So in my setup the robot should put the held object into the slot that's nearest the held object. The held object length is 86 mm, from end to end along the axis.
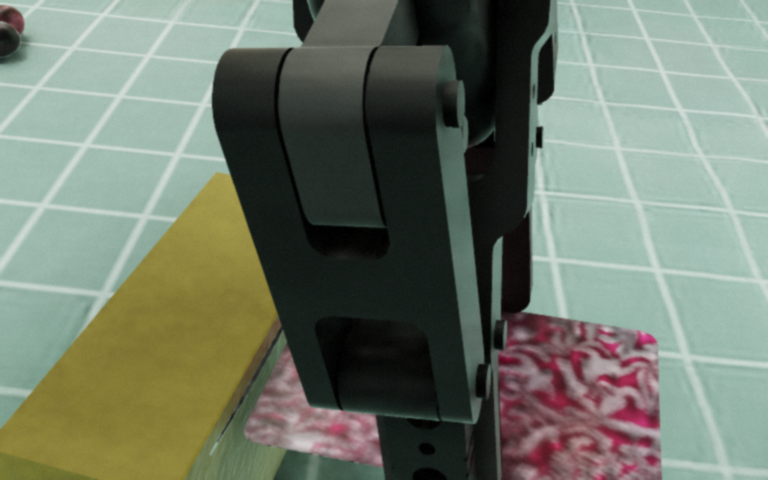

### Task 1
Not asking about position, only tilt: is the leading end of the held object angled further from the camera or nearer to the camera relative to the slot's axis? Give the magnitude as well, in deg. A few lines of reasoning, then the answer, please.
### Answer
If it were straight, the held object would be seen about 76° from end-on
It's seen about 74° from end-on
Its back end leans 76 - 74 = 2° nearer to the camera, so its leading end points further from the camera
Final answer: further, 2°
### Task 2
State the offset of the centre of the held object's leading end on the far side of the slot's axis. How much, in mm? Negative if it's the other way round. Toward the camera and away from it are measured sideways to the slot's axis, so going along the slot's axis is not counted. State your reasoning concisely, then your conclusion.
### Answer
Leading end at [281, 352], slot at [268, 353]
Gap along the axis ≈ 2.2 mm
Pushed straight in, it lands at [272, 350]
Its miss has a component of 3.6 px further from the camera
Scale that way ≈ 1.1 px/mm
Offset = 3.6 / 1.1 = 3.3 mm
Final answer: 3.3
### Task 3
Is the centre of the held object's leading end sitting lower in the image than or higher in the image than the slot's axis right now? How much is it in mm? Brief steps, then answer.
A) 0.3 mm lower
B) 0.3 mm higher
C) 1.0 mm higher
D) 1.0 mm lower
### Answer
Leading end at [281, 352], slot at [268, 353]
Gap along the axis ≈ 2.2 mm
Pushed straight in, it lands at [272, 350]
Its miss has a component of 4.3 px toward the top of the picture
Scale that way ≈ 4.33 px/mm
Offset = 4.3 / 4.33 = 1.0 mm
Final answer: C
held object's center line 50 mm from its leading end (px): [493, 389]
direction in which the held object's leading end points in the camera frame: [-0.97, -0.14, 0.18]
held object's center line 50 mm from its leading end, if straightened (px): [490, 403]
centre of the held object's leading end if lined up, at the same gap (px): [277, 355]
